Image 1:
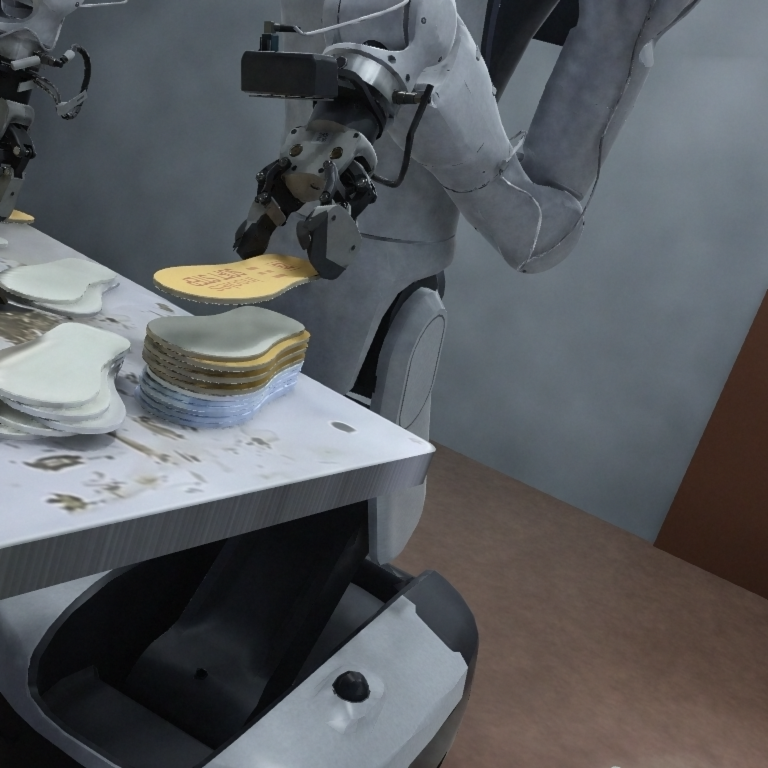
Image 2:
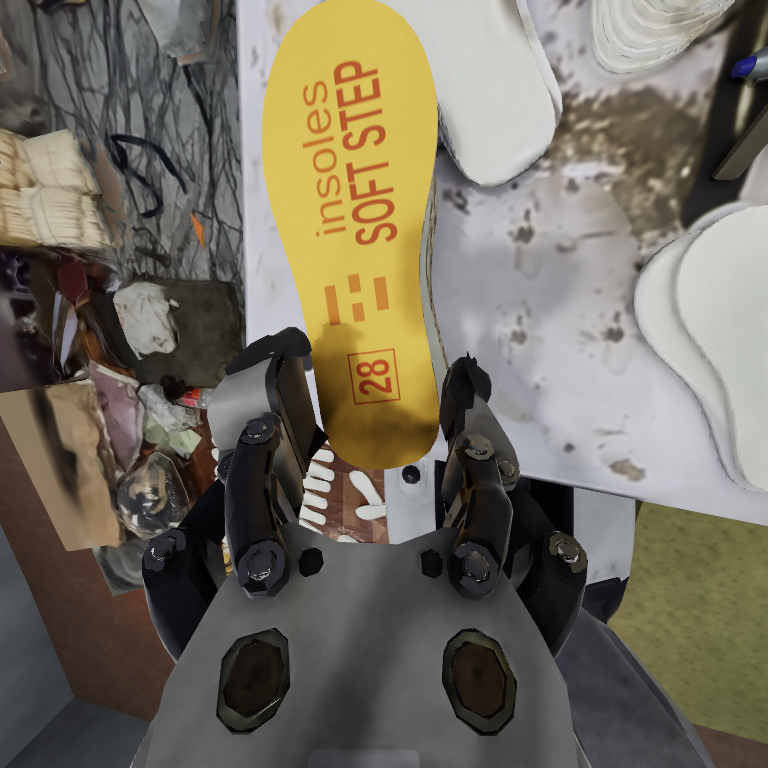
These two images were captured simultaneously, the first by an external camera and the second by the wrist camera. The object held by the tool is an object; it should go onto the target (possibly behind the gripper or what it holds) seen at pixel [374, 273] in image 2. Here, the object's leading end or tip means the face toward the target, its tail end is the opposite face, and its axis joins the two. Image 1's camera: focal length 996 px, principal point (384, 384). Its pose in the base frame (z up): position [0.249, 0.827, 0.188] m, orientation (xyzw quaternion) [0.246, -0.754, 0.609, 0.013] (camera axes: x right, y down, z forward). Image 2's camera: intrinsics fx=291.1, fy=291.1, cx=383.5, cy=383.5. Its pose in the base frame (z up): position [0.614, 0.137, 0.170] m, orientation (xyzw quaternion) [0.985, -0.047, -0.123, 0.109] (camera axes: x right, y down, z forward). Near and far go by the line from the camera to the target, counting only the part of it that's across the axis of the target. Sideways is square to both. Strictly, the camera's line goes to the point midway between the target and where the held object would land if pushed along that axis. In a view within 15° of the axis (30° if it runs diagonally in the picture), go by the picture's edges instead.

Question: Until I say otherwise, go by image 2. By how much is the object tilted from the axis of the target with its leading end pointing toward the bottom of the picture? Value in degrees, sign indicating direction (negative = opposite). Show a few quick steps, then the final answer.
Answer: Leading end at (353, 260)
10 mm back along its center line: (347, 253)
If it were straight, that would be at (345, 256)
The difference has a component of 3.1 px toward the top of the picture
At about 2.53 px/mm, that's 3.1 / 2.53 = 1.2 mm
Its tail end leans asin(1.2 / 10) = 7° that way, so its leading end points toward the bottom of the picture
Answer: 7
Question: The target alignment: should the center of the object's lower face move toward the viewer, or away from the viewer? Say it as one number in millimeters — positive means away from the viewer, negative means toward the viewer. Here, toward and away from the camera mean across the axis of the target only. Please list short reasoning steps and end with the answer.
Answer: Image 2: leading end at (353, 260), target at (374, 273)
Image 1: leading end at (253, 280), target at (240, 329)
Let g be the gap along the axis, d the offset away from image 2's camera, and s the offset downward in image 2
s ≈ -1.0 mm
In image 2 it looks 11.0 mm out along the axis: 0.29 g + 0.96 d + 0.01 s = 11.0
In image 1 it looks 37.7 mm out along the axis: 0.97 g - 0.22 d + 0.13 s = 37.7
Solving: g = 38.9 mm, d = -0.3 mm
Answer: 0.3
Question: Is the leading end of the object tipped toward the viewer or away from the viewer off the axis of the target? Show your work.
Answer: If it were straight, the object would be seen about 21° from end-on
It's seen about 20° from end-on
Its tail end leans 21 - 20 = 1° toward the viewer, so its leading end points away from the viewer
Answer: away
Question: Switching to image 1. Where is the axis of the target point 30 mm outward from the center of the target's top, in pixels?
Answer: (251, 292)
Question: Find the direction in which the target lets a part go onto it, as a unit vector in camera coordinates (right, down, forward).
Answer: [-0.32, 0.91, 0.26]
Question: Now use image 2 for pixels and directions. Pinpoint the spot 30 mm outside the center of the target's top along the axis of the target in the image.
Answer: (358, 265)
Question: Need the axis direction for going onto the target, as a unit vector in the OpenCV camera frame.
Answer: [0.23, -0.23, 0.95]
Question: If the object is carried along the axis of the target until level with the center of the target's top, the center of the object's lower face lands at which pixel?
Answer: (375, 272)
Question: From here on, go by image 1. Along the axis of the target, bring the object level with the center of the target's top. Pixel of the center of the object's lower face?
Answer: (238, 329)
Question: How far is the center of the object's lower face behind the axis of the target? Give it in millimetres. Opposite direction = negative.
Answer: -0.2
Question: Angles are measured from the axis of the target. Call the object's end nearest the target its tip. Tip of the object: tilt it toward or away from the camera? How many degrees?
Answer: Toward, 2°
